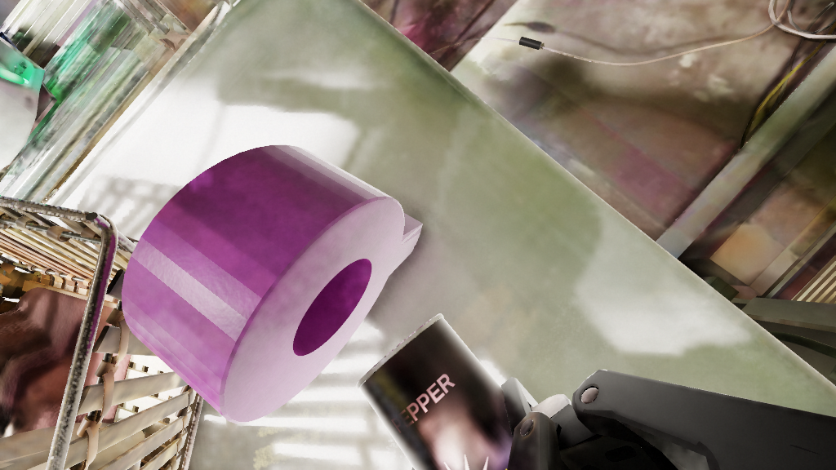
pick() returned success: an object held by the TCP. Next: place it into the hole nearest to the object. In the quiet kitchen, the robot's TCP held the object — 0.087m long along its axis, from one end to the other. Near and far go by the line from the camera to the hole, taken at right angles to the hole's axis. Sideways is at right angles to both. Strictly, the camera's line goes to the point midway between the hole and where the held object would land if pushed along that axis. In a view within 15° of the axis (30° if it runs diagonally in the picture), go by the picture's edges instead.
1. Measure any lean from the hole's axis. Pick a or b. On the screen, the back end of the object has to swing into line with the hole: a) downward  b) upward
b
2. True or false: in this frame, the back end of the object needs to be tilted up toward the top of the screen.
True
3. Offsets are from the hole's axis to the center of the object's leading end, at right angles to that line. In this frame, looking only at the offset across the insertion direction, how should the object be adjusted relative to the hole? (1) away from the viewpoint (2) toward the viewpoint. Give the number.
2
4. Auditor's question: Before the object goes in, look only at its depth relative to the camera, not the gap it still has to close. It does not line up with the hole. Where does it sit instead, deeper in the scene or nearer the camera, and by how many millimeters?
Deeper in the scene, 11 mm
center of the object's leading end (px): [400, 347]
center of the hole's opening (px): [337, 306]
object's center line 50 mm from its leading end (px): [486, 462]
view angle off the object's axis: 86.5°
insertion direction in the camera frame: [-0.84, -0.49, 0.25]
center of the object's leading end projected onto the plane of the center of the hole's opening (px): [345, 309]
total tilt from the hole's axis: 18.1°
